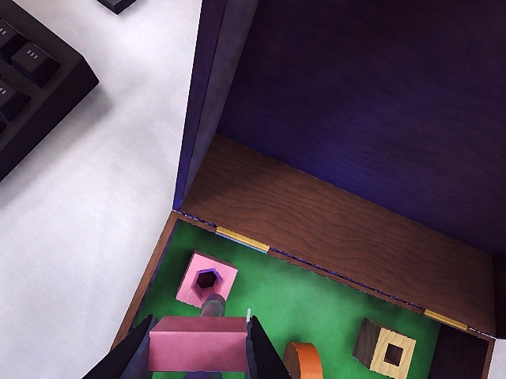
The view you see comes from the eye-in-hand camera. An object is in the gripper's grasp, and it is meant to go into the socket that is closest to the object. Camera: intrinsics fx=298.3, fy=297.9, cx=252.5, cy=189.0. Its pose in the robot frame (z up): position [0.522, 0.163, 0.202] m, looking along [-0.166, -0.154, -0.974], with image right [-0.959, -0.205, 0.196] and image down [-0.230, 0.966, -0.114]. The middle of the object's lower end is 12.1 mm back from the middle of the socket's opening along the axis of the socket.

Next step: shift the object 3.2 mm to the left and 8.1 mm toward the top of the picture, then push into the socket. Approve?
No. Swing the object's back end 9° to the right and 2° toward the bottom of the picture, pivoting on its leading end. Then make that move, and push it straight in.

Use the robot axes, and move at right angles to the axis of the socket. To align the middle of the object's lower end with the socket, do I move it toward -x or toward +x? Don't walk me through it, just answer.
+x

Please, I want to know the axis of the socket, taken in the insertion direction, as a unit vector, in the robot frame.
[0.00, 0.00, -1.00]

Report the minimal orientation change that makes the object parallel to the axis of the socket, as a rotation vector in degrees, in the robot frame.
[0, -9, 0]

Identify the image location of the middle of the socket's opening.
[207, 284]

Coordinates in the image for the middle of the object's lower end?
[214, 305]

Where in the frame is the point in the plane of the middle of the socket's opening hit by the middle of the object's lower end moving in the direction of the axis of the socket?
[213, 299]
